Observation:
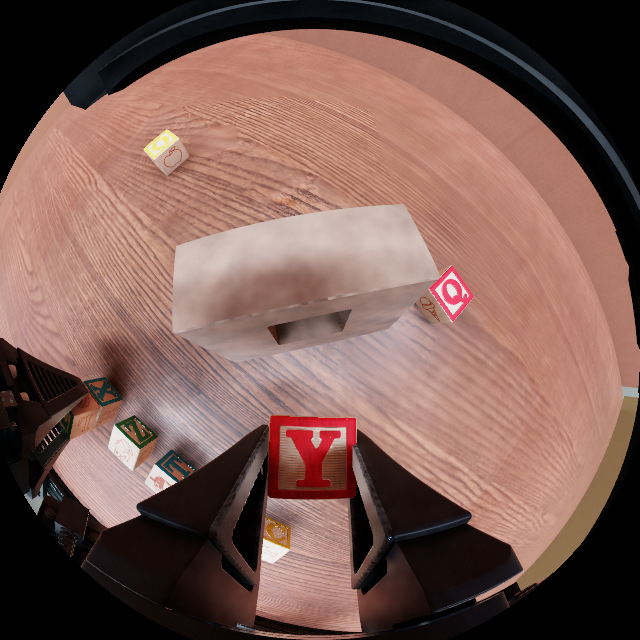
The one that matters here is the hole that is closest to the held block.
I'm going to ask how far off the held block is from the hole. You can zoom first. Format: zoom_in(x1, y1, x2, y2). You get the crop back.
zoom_in(160, 280, 410, 530)
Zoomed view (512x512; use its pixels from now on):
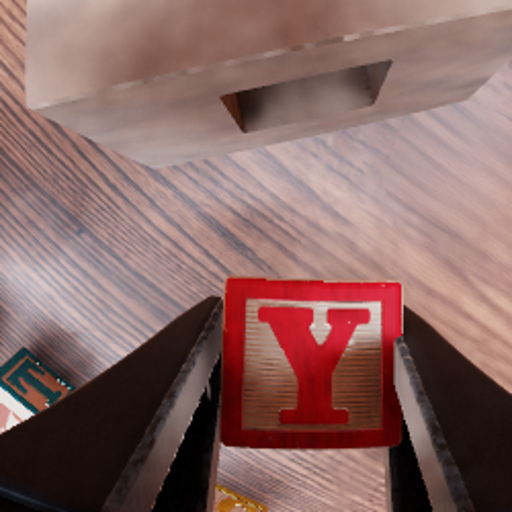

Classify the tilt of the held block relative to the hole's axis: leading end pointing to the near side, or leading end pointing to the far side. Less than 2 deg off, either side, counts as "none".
Far side

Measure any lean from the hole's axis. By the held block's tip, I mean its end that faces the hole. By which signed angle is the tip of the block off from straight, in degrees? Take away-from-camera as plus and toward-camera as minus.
+8.1°

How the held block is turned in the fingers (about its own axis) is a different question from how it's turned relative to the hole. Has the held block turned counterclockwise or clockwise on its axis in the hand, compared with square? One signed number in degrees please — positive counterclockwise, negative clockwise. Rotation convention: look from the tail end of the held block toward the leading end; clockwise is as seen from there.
-5.1

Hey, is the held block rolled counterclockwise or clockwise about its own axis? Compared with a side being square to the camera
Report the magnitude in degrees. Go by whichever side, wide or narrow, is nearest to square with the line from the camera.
Clockwise, 3.9 deg

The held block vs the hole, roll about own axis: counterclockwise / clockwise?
Clockwise

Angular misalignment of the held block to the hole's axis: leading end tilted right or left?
Right

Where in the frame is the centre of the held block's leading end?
(309,281)

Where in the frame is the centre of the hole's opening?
(308,101)

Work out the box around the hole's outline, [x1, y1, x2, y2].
[218, 58, 393, 133]

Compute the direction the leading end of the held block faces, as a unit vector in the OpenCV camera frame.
[0.01, -0.90, 0.44]

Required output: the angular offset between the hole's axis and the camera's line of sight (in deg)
74.5 deg

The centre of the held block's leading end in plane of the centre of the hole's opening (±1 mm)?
No

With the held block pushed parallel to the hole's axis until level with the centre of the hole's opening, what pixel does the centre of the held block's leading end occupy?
(271,112)
